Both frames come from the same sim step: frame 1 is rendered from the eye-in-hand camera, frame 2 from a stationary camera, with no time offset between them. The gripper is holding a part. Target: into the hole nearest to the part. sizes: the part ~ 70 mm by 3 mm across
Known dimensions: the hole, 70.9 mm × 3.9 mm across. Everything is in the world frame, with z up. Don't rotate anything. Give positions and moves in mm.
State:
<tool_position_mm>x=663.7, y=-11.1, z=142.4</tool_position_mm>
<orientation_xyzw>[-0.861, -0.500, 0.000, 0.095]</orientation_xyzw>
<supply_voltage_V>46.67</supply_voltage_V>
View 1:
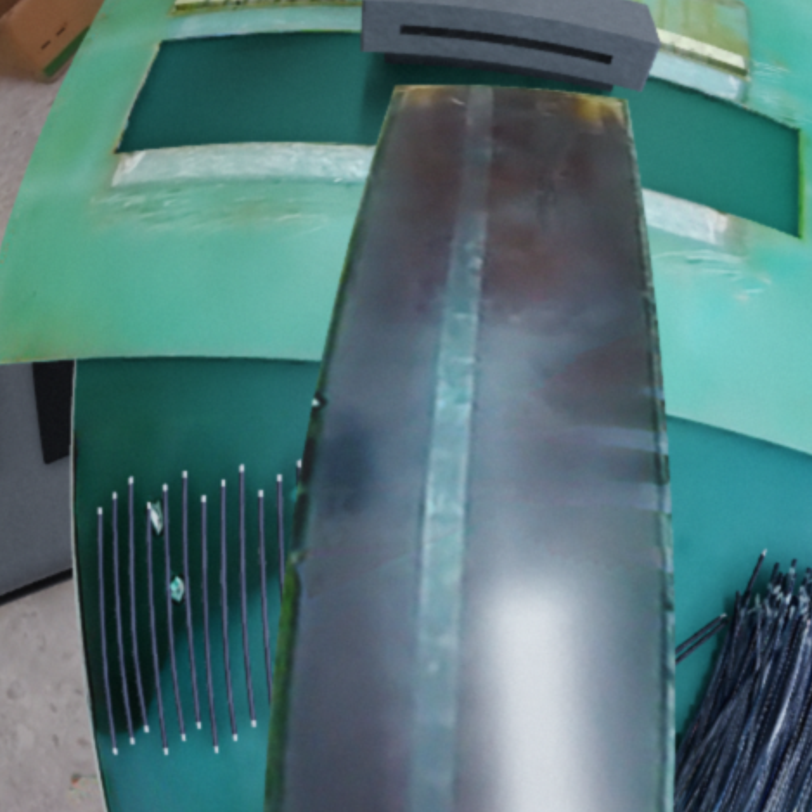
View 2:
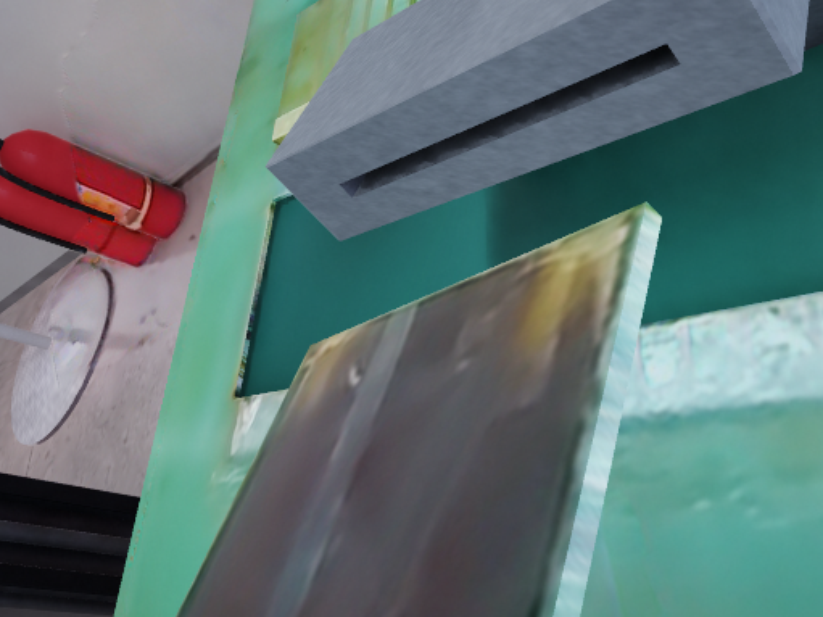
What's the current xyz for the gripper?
x=663.7, y=-11.1, z=142.4
